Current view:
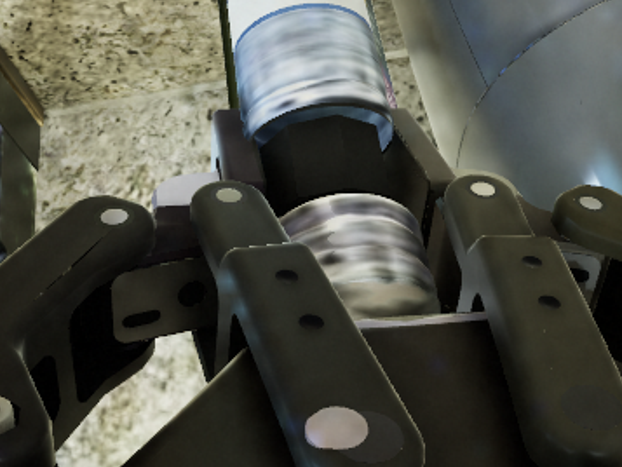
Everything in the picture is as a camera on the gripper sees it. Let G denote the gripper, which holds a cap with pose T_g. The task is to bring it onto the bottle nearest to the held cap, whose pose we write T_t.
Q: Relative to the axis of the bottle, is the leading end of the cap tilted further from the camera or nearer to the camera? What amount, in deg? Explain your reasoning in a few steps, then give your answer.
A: If it were straight, the cap would be seen about 68° from end-on
It's seen about 52° from end-on
Its tail end leans 68 - 52 = 16° nearer to the camera, so its leading end points further from the camera
So: further, 16°

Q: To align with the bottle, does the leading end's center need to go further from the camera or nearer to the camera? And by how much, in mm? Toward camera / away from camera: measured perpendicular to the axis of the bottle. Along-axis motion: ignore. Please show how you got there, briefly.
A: Leading end at [339, 247], bottle at [332, 218]
Gap along the axis ≈ 6.6 mm
Pushed straight on, it lands at [334, 213]
Its miss has a component of 3.7 px nearer to the camera
Scale that way ≈ 2.2 px/mm
Offset = 3.7 / 2.2 = 1.7 mm
So: further, 1.7 mm

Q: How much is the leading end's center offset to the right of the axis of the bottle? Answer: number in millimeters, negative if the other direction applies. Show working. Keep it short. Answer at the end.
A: Leading end at [339, 247], bottle at [332, 218]
Gap along the axis ≈ 6.6 mm
Pushed straight on, it lands at [334, 213]
Its miss has a component of 2.8 px to the right
Scale that way ≈ 5.45 px/mm
Offset = 2.8 / 5.45 = 0.5 mm
So: 0.5
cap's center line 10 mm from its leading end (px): [347, 292]
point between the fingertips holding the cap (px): [308, 147]
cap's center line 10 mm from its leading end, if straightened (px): [347, 299]
